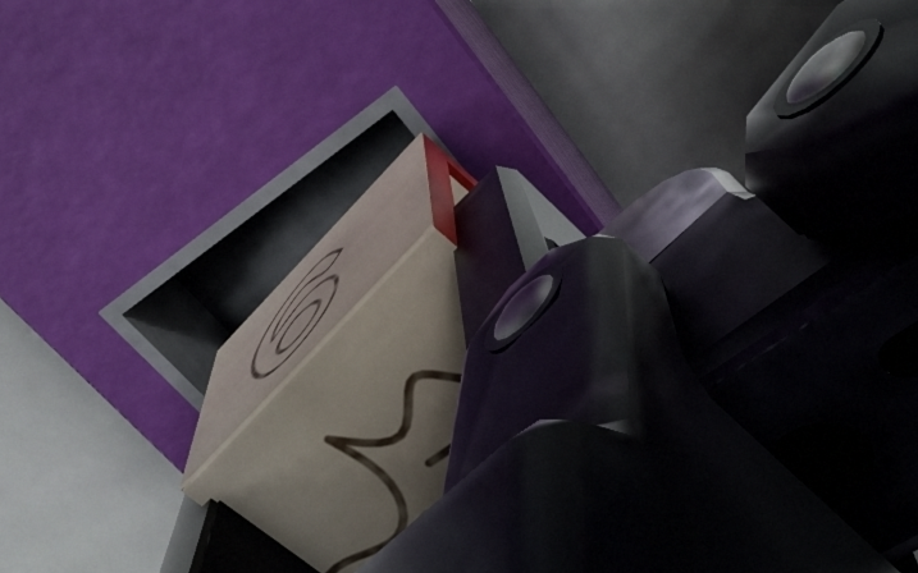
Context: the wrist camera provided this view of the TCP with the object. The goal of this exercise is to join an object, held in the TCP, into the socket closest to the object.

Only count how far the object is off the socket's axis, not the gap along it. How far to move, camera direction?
2 mm away from the camera.

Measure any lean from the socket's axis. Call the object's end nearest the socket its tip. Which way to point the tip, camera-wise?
Toward the camera.

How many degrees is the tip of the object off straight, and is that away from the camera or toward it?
6°, away from the camera

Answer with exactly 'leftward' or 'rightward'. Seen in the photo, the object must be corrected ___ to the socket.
leftward

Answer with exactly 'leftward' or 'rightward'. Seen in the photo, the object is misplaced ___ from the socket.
rightward

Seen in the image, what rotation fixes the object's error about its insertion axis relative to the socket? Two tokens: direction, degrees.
clockwise 10
